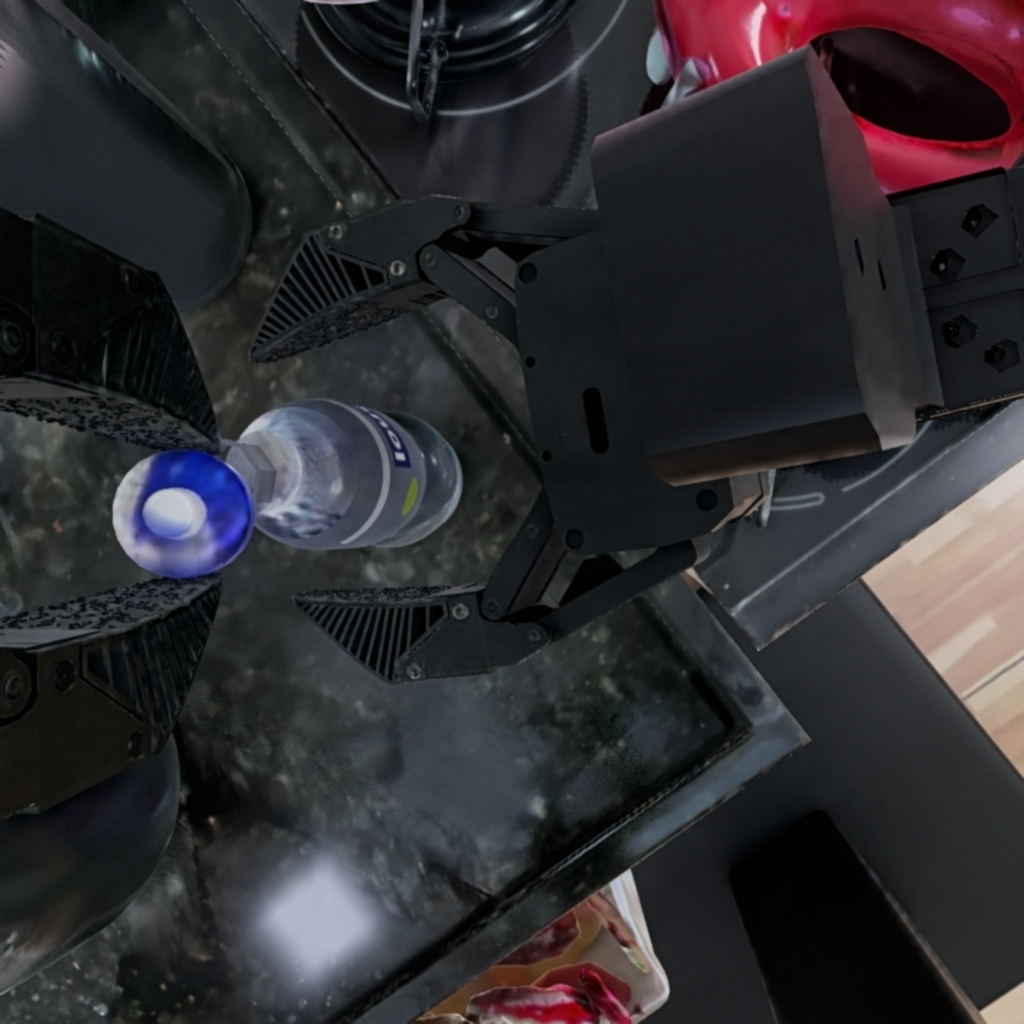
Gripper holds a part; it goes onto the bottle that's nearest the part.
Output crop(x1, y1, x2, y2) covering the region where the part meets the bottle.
crop(0, 280, 400, 680)
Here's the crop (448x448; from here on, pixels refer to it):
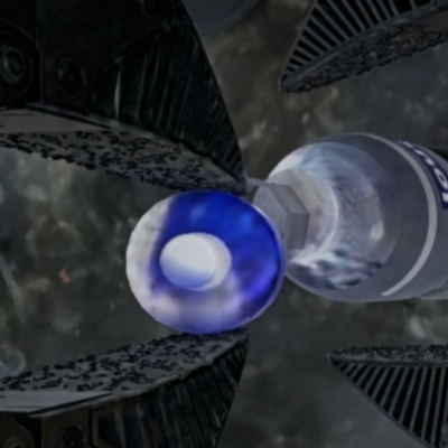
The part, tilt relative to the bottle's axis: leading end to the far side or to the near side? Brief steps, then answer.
If it were straight, the part would be seen about 27° from end-on
It's seen about 9° from end-on
Its rear end leans 27 - 9 = 18° to the near side, so its leading end points to the far side
So: Far side
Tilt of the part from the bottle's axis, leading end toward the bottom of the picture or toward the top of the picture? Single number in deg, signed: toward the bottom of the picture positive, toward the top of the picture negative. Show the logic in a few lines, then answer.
Leading end at (215, 262)
30 mm back along its center line: (189, 260)
If it were straight, that would be at (137, 266)
The difference has a component of 5.0 px toward the top of the picture
At about 5.33 px/mm, that's 5.0 / 5.33 = 0.9 mm
Its rear end leans asin(0.9 / 30) = 2° that way, so its leading end points toward the bottom of the picture
So: +2
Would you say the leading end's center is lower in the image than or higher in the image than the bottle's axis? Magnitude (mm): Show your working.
Leading end at (215, 262), bottle at (246, 223)
Gap along the axis ≈ 32.7 mm
Pushed straight on, it lands at (277, 259)
Its miss has a component of 35.6 px toward the bottom of the picture
Scale that way ≈ 3.92 px/mm
Offset = 35.6 / 3.92 = 9.1 mm
So: Lower, 9.1 mm
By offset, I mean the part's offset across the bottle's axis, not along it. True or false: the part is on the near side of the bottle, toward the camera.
True
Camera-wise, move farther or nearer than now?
Farther
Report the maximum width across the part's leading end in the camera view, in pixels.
145 px
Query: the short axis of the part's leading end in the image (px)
136 px
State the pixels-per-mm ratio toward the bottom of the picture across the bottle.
3.9
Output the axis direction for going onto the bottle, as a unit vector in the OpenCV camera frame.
[0.10, -0.02, 0.99]
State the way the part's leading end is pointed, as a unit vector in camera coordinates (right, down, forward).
[-0.21, 0.01, 0.98]
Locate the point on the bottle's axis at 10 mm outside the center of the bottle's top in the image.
(228, 222)
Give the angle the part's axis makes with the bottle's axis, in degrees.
18°
